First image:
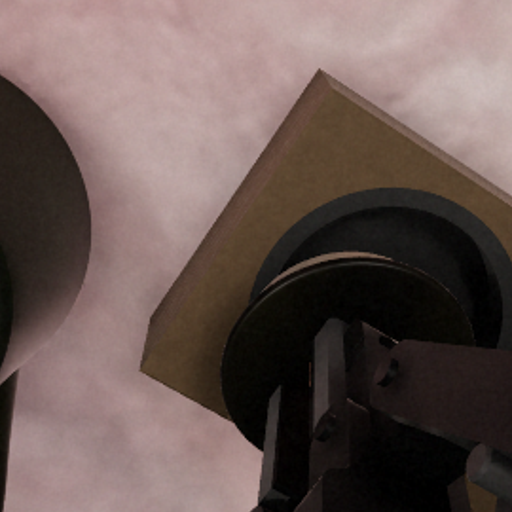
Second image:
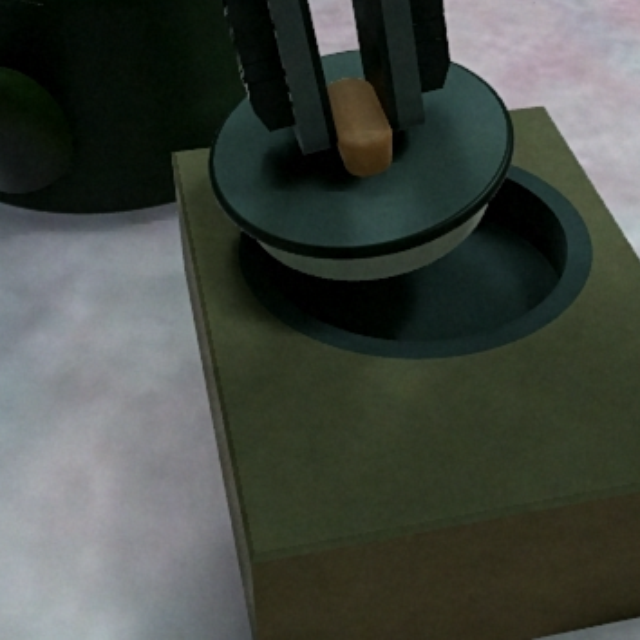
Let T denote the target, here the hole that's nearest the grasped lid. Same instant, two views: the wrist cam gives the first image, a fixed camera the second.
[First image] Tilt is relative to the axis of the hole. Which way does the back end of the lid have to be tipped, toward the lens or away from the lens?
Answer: Toward the lens
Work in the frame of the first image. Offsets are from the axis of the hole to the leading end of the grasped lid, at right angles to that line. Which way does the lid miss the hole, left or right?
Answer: left
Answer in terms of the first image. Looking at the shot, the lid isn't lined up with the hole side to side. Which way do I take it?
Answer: Right
